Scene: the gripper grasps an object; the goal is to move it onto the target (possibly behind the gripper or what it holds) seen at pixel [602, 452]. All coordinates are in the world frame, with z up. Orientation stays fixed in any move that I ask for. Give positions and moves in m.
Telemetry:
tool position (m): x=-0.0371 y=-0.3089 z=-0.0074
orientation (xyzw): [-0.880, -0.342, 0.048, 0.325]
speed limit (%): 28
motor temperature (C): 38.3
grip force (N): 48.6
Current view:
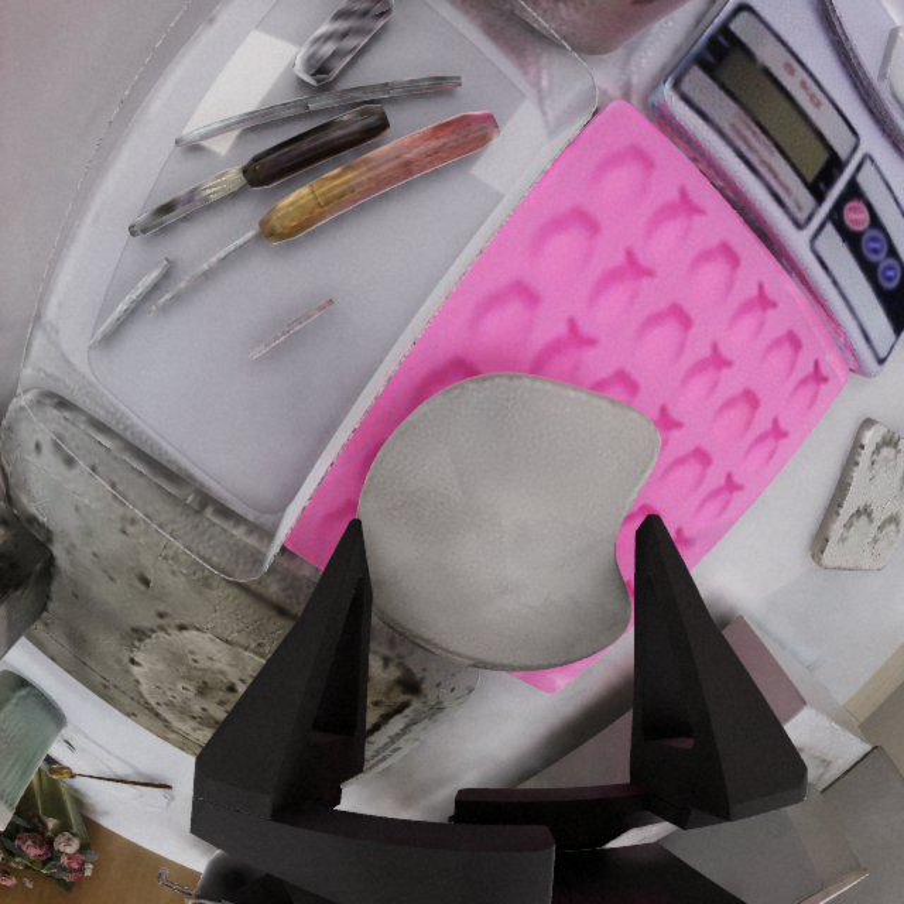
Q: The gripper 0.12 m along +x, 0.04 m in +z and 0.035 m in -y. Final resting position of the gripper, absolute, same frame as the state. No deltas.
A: x=0.0829 y=-0.3439 z=0.0326
